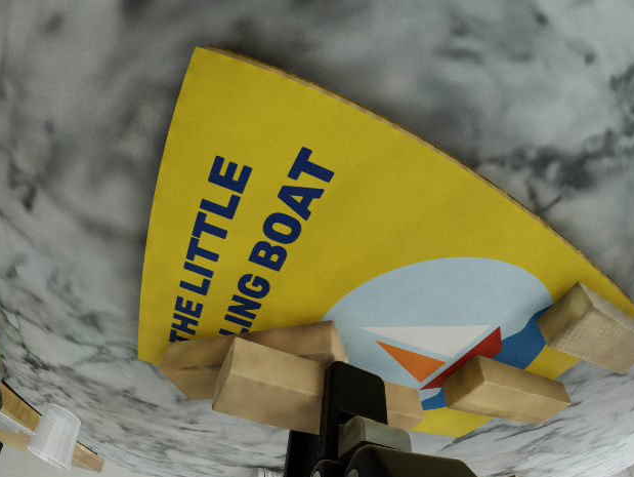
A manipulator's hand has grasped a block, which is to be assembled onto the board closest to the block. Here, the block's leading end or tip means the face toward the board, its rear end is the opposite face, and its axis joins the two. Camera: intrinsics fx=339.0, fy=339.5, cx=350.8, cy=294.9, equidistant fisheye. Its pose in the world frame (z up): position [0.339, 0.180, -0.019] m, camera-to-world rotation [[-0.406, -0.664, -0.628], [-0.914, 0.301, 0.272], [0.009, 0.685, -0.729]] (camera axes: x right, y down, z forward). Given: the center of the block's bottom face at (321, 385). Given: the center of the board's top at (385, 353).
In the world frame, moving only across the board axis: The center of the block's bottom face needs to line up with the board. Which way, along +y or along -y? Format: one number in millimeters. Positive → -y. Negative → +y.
23.0
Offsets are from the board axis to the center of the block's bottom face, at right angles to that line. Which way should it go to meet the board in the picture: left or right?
Right
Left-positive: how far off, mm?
25.3 mm
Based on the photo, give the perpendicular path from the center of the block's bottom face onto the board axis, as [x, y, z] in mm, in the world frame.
[-10.7, -23.0, 0.0]
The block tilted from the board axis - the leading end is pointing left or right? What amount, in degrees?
Left, 6 degrees
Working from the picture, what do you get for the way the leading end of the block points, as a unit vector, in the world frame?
[-0.03, 0.12, -0.99]
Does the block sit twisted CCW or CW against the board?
It sits twisted 3° CW.
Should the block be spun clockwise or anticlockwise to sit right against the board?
anticlockwise
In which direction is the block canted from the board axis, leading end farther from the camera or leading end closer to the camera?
Farther
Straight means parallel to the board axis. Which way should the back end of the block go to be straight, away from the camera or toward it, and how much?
Away from the camera, 4 degrees.
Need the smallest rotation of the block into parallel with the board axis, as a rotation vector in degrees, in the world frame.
[-7, -1, 0]
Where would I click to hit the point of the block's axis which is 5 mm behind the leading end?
(322, 396)
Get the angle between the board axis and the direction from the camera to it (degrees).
53 degrees
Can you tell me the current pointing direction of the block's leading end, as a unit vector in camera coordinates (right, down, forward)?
[-0.11, -0.63, 0.77]
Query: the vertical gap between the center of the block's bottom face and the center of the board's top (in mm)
15.6 mm
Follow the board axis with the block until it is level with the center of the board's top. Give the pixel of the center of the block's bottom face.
(323, 353)
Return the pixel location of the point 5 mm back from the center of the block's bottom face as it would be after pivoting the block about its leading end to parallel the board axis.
(320, 397)
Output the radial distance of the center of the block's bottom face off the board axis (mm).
25.3 mm
